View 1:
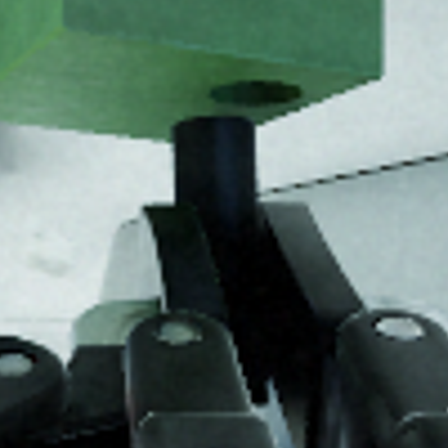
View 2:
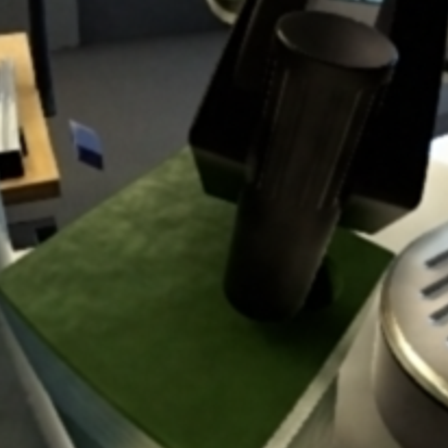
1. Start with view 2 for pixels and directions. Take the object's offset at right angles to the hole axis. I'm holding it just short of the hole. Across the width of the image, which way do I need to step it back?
To the right.

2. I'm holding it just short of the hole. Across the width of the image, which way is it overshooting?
To the left.

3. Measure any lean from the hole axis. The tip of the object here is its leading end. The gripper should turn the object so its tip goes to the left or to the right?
So the tip goes to the right.

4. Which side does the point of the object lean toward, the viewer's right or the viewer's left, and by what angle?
The viewer's left, 3°

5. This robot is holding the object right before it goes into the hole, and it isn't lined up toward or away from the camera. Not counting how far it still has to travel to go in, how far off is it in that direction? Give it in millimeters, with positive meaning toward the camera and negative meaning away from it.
+6.3 mm

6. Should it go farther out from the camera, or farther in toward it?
Farther out from the camera, 6.3 mm.

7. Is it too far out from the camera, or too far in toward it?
Too far in toward the camera, 6.3 mm.
